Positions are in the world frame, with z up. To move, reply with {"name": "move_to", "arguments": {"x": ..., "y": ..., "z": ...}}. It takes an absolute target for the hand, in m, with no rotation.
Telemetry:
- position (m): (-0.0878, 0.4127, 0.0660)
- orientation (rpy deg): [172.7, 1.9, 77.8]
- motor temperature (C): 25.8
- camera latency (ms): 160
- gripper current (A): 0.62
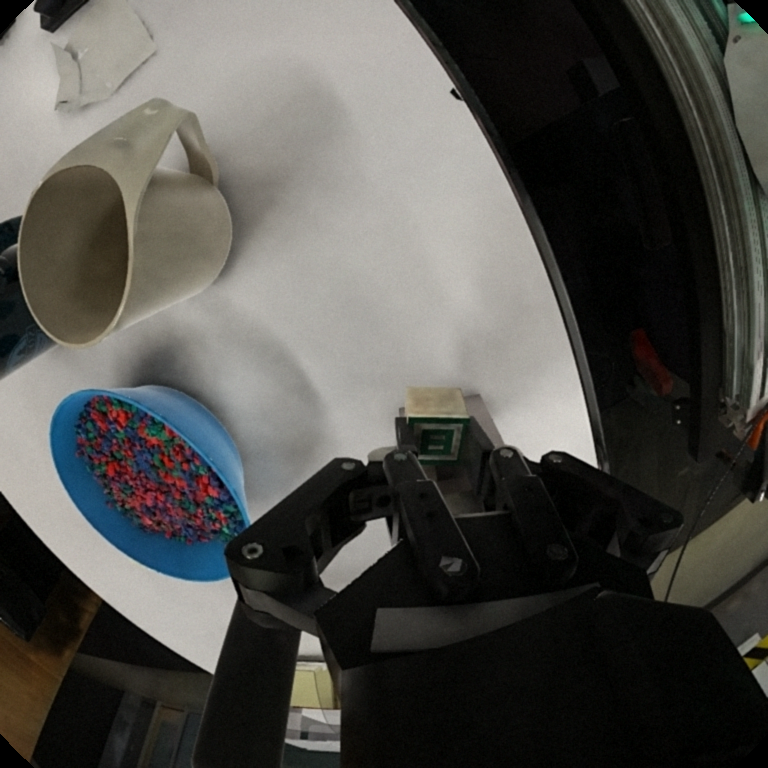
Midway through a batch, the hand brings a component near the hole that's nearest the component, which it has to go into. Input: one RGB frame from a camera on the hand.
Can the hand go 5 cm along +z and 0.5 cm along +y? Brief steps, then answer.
Now at (-0.0878, 0.4127, 0.0660)
Move by (0.0000, 0.0050, 0.0500)
x: -0.0878 + 0.0000 = -0.0878
y: 0.4127 + 0.0050 = 0.4177
z: 0.0660 + 0.0500 = 0.1160
So: {"name": "move_to", "arguments": {"x": -0.0878, "y": 0.4177, "z": 0.1160}}
